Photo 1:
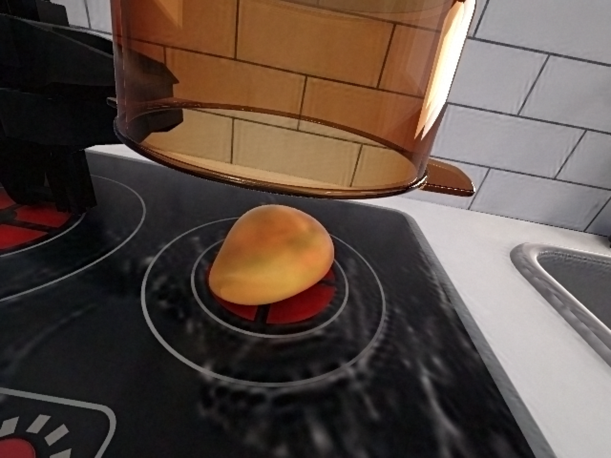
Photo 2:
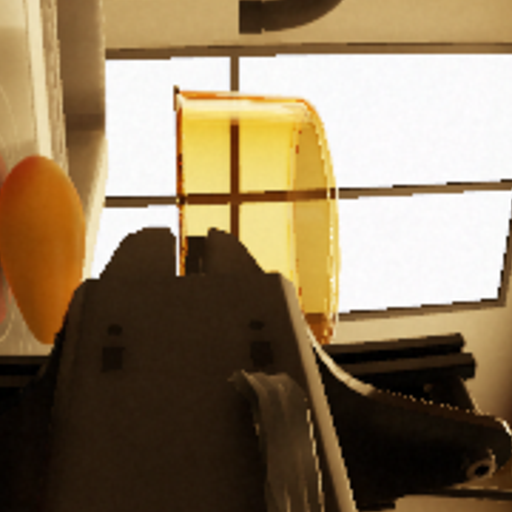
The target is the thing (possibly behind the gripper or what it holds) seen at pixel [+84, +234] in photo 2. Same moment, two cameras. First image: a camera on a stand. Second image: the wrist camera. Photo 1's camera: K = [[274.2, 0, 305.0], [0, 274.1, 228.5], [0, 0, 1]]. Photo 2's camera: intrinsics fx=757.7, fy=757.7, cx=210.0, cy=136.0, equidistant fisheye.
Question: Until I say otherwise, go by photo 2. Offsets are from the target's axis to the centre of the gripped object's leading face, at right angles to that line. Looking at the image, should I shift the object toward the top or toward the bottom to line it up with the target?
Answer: Shift it toward the top of the image.

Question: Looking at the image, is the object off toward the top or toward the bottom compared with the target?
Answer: It's off toward the bottom of the image.

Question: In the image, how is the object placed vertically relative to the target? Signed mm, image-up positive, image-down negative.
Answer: -1.7 mm

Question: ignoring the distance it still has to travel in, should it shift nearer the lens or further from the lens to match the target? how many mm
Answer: further from the lens, 1.8 mm
